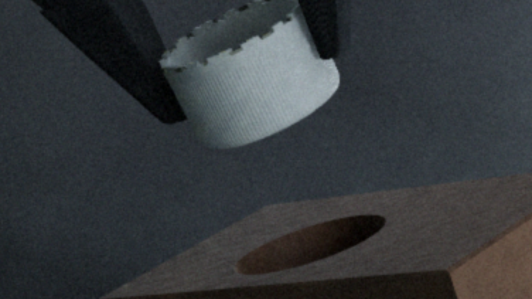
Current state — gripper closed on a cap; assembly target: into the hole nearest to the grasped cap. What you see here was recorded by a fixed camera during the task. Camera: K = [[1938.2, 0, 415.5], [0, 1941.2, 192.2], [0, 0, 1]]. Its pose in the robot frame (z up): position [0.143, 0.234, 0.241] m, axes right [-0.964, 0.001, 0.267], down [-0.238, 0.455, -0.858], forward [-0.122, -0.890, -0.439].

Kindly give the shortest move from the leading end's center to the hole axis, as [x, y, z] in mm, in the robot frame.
[0.8, -1.5, -1.0]
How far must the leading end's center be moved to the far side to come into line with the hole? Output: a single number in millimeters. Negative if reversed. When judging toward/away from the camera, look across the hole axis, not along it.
1.7
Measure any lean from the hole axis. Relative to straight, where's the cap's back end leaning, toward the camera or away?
It's leaning toward the camera.
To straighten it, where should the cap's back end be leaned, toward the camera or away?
It should be leaned away from the camera.
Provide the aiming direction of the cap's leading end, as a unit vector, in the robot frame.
[-0.63, 0.09, -0.77]
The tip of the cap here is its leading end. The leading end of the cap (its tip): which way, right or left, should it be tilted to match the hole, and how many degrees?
Left, 8°
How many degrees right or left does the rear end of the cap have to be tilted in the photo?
8° right.
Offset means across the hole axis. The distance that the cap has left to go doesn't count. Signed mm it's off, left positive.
-0.9 mm
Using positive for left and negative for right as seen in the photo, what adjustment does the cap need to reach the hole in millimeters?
+0.9 mm
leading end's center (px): (271,113)
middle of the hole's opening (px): (310,244)
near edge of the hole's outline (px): (315,261)
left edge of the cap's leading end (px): (202,145)
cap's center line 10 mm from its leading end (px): (249,67)
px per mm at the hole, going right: 5.1
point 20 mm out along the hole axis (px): (278,148)
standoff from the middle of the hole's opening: 27.2 mm
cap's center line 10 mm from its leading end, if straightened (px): (255,63)
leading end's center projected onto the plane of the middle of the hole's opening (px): (314,244)
